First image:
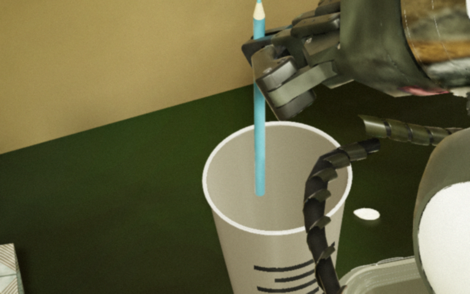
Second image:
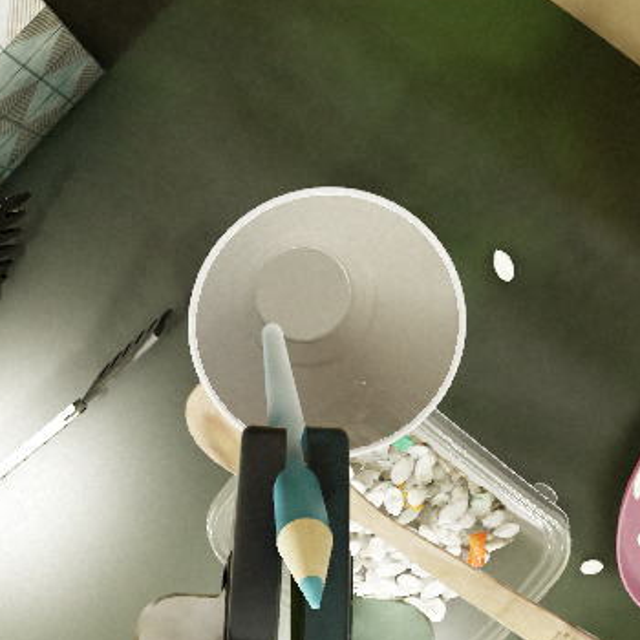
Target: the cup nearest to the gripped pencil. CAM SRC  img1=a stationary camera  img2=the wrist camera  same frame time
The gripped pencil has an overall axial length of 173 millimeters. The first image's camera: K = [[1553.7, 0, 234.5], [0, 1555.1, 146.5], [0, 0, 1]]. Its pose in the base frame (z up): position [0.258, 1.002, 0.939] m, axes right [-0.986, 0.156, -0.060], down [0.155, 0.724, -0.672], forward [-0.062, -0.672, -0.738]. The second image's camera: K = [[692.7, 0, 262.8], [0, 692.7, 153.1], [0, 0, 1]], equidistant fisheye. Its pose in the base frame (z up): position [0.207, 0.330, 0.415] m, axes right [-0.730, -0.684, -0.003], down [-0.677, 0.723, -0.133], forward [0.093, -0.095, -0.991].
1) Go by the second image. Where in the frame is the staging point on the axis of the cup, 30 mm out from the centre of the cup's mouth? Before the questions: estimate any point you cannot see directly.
(338, 338)

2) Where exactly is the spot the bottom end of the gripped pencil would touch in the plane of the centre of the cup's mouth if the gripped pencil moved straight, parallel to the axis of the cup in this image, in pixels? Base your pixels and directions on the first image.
(260, 195)

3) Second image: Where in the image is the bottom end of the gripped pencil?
(272, 332)

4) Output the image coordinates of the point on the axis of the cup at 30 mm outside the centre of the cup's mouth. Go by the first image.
(275, 144)

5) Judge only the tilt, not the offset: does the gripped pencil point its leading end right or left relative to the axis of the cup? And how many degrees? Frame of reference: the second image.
1° left

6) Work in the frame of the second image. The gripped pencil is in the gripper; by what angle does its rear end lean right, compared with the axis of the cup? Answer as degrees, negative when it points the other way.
1

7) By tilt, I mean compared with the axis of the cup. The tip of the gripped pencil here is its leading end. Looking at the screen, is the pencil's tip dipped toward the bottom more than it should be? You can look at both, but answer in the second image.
No

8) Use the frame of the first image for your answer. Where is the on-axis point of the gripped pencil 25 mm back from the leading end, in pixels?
(259, 167)

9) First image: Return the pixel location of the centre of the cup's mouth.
(276, 175)

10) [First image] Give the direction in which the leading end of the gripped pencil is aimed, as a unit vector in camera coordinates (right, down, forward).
[0.01, 0.66, 0.75]

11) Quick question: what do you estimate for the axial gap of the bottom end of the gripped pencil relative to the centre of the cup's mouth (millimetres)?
2.4

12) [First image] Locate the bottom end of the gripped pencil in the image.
(259, 193)

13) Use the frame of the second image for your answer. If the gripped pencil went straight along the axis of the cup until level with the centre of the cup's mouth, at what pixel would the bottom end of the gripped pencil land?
(271, 331)

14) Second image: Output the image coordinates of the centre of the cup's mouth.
(329, 326)

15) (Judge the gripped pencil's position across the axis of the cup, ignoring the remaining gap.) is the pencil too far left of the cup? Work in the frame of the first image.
yes

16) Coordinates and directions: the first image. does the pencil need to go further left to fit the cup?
no
